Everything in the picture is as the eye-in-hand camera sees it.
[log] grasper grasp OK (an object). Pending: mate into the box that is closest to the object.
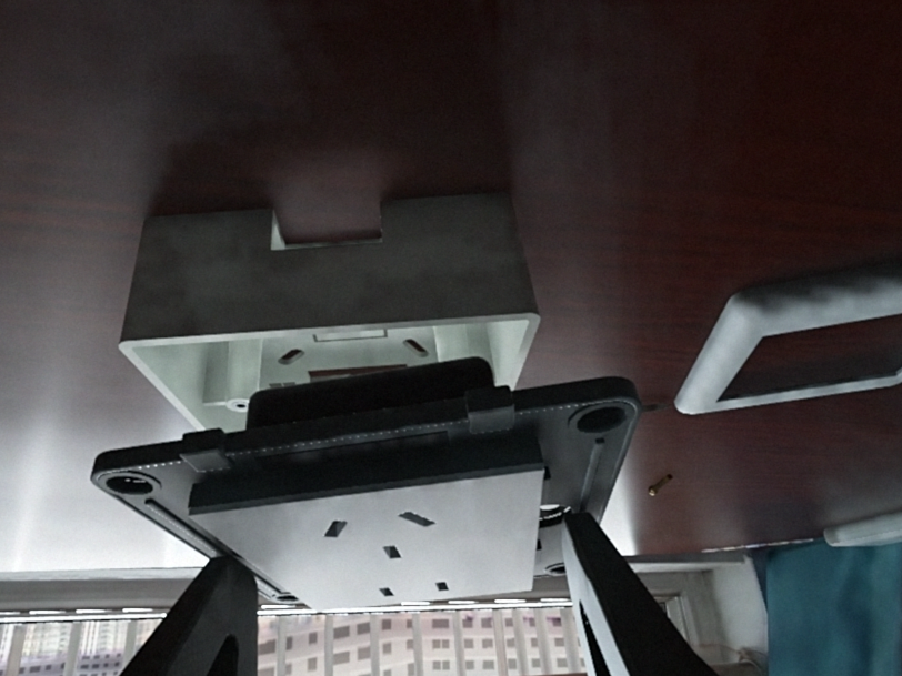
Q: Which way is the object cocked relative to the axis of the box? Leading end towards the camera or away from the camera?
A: away

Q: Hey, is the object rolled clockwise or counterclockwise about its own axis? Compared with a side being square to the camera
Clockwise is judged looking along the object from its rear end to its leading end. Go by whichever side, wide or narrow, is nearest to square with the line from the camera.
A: counterclockwise

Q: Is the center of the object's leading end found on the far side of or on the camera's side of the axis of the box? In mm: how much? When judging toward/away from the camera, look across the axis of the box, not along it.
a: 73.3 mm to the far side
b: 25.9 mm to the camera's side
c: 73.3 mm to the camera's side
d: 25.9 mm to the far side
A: b

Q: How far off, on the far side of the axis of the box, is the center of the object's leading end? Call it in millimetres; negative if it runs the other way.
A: -25.9

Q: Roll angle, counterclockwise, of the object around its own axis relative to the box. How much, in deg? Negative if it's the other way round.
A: 8

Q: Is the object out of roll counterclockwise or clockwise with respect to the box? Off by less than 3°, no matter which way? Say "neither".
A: counterclockwise

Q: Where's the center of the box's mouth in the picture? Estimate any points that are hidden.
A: [350, 414]

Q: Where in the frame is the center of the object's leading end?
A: [390, 437]

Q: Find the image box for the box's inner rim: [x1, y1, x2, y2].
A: [128, 318, 530, 471]

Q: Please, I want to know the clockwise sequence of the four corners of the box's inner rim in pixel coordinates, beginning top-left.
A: [128, 346], [530, 318], [482, 454], [243, 471]

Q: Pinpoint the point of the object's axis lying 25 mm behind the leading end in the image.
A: [396, 545]

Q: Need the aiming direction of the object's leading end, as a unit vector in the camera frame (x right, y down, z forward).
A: [-0.05, -0.85, 0.53]

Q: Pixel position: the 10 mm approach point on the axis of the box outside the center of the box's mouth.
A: [351, 447]

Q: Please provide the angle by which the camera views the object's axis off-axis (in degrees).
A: 59°

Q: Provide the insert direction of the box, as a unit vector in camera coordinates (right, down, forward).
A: [-0.06, -0.92, 0.39]

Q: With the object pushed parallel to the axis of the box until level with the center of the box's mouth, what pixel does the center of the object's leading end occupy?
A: [386, 367]

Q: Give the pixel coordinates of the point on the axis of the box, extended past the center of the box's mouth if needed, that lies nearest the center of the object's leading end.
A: [352, 475]
